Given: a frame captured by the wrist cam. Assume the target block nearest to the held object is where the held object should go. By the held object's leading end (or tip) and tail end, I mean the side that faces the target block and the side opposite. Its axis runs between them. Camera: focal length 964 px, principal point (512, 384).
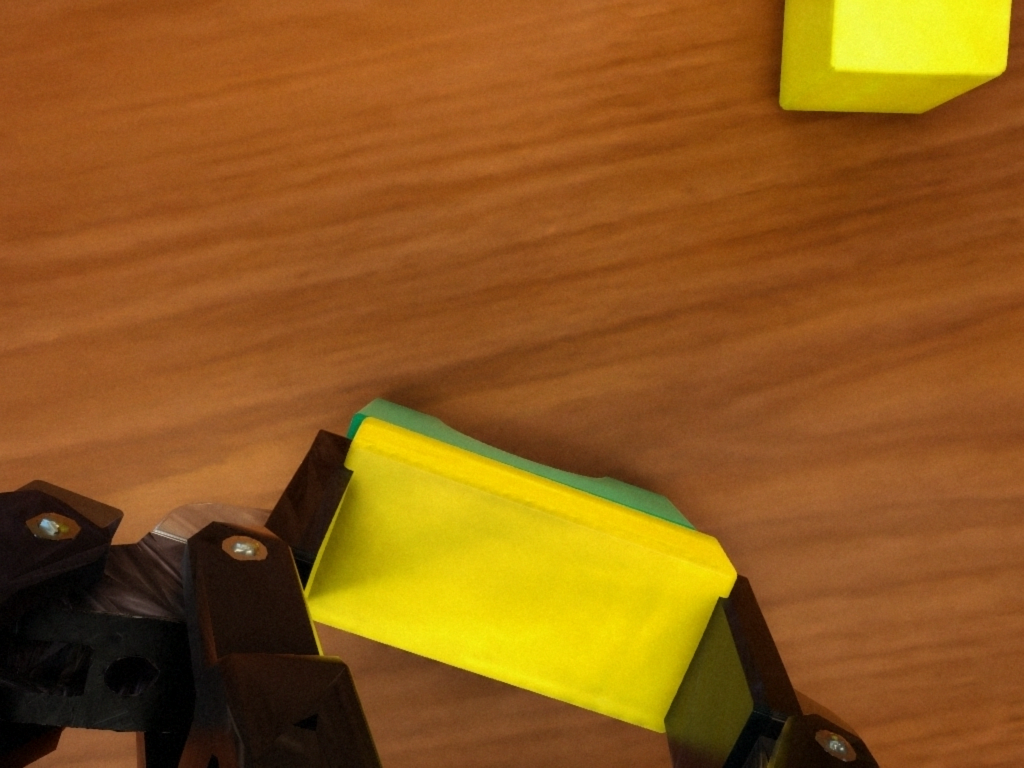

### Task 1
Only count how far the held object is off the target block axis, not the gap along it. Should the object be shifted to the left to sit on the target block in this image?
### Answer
Yes
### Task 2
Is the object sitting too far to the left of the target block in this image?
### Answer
No
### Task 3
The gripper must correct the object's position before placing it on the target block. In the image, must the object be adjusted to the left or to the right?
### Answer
To the left
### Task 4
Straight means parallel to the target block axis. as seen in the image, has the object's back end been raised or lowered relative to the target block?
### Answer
it's been lowered.
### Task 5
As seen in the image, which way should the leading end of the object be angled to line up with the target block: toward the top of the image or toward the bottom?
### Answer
bottom
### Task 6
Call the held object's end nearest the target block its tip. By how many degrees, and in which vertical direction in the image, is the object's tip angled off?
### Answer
8° up
